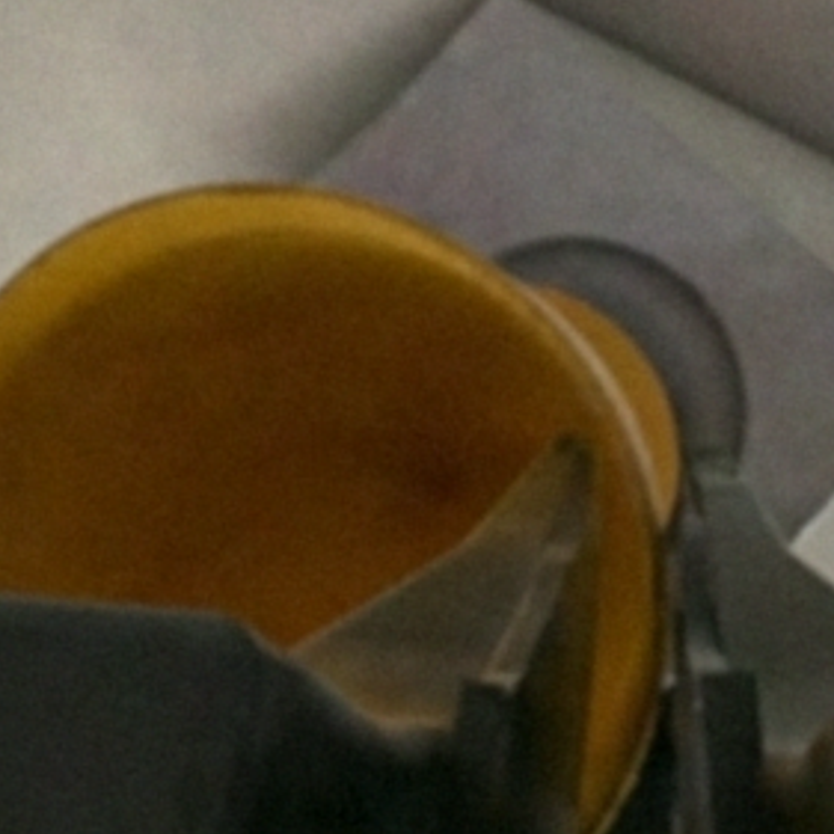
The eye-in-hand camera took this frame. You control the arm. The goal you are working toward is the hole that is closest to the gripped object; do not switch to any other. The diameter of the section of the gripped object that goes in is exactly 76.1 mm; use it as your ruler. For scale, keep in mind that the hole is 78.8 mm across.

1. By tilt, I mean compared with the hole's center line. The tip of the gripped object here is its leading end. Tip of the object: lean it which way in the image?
Right
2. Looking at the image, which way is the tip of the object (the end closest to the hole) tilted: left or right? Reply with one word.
left
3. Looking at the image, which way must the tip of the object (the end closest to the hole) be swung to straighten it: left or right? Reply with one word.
right
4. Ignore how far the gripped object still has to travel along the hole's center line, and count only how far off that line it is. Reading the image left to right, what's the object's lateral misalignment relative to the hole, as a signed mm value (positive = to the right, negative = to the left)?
-13 mm
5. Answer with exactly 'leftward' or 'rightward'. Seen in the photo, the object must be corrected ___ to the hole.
rightward
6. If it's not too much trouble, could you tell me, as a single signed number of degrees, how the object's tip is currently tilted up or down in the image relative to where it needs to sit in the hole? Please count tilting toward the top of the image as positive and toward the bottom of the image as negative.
+2°
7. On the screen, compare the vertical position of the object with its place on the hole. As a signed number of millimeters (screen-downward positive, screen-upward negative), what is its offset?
+10 mm
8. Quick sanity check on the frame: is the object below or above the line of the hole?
Below
